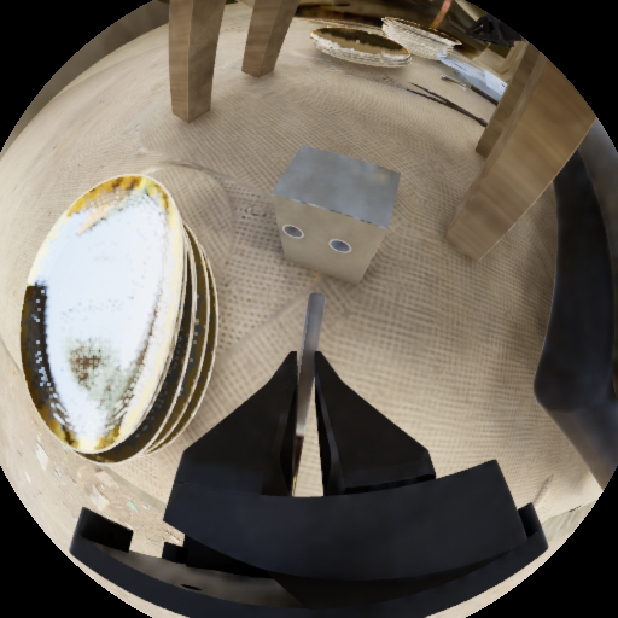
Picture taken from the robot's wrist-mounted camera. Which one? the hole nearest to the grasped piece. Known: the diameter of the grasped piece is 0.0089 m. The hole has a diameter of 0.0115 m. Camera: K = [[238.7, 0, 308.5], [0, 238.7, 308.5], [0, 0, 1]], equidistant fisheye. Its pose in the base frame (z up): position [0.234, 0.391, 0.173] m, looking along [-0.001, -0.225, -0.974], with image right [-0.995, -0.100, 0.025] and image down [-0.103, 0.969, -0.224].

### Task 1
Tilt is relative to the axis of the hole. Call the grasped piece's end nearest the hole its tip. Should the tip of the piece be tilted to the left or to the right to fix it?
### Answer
The tip should be tilted to the right.
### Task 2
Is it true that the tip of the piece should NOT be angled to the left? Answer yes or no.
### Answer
yes
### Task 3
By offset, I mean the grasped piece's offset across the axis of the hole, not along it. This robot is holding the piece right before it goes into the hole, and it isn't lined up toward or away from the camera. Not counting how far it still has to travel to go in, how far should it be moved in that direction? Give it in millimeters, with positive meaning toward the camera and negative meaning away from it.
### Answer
-7 mm
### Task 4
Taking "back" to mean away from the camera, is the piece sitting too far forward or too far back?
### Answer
too far forward
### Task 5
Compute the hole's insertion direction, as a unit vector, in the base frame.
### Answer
[-0.25, -0.97, 0.00]
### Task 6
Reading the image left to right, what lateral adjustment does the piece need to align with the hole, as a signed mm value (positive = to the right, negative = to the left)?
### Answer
+3 mm
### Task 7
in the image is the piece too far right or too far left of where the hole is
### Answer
too far left
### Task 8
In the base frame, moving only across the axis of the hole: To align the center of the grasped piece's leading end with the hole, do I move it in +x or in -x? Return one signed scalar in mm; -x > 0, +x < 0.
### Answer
+2
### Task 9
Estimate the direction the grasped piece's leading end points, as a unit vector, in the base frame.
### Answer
[-0.05, -0.99, 0.12]
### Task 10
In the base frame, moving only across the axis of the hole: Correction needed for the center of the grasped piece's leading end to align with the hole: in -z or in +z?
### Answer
-z
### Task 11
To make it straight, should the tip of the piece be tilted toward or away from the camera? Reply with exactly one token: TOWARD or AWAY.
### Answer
AWAY
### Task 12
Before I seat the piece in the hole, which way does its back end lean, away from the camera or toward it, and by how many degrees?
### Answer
Away from the camera, by 7 degrees.
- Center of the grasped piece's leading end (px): (317, 293)
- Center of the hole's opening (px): (340, 246)
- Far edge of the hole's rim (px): (338, 250)
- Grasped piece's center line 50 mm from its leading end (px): (302, 391)
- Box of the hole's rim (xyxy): [330, 240, 349, 251]
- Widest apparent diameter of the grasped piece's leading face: 17 px
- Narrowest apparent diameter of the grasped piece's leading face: 3 px
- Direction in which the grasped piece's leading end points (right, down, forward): [0.15, -0.98, 0.11]
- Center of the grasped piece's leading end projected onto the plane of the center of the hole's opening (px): (337, 238)
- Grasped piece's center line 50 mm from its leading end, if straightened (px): (282, 388)
